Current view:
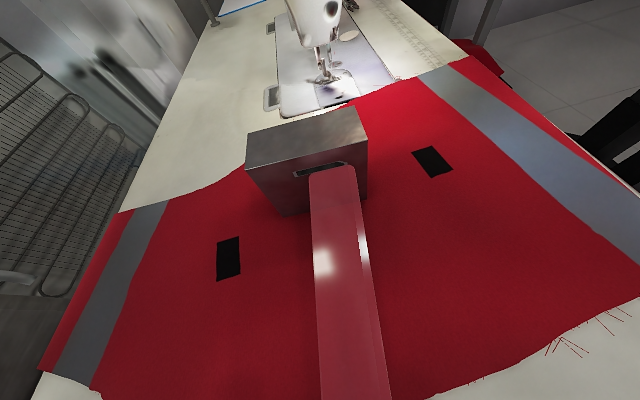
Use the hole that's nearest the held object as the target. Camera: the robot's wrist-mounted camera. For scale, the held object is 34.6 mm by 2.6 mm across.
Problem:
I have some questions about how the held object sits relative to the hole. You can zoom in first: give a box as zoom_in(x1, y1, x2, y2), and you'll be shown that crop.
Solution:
zoom_in(210, 70, 500, 360)
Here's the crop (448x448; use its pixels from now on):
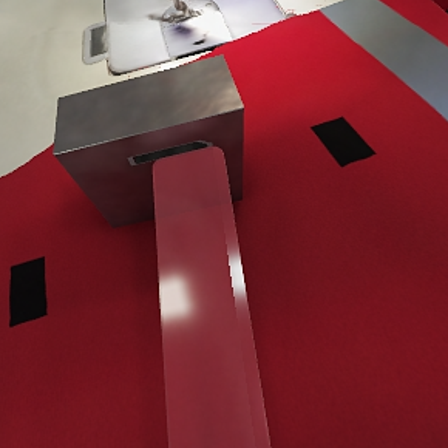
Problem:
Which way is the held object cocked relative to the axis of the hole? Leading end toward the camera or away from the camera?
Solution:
toward
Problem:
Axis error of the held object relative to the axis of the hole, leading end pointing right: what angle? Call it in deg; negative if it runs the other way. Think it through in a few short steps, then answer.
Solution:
Leading end at (186, 153)
50 mm back along its center line: (197, 258)
If it were straight, that would be at (207, 250)
The difference has a component of 11.2 px left
At about 2.49 px/mm, that's 11.2 / 2.49 = 4.5 mm
Its tail end leans asin(4.5 / 50) = 5° that way, so its leading end points right
Answer: 5
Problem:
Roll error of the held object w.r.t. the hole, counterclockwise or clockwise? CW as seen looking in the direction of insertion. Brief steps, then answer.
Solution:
Across its leading end, its midline runs from (155, 161) to (219, 145)
Matched to the hole, that would run from (154, 158) to (219, 148)
So it's rolled about 9° counterclockwise
Answer: counterclockwise
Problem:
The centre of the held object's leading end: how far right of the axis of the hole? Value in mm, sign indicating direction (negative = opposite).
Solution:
7.6
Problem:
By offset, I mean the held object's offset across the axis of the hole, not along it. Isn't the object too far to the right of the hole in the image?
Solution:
Yes
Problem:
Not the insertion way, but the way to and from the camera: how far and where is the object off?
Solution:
4.6 mm too close to the camera
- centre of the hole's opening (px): (170, 152)
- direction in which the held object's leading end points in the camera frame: [-0.07, -0.93, 0.37]
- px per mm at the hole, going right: 2.0
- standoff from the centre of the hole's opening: 7.2 mm
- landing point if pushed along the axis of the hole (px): (184, 142)
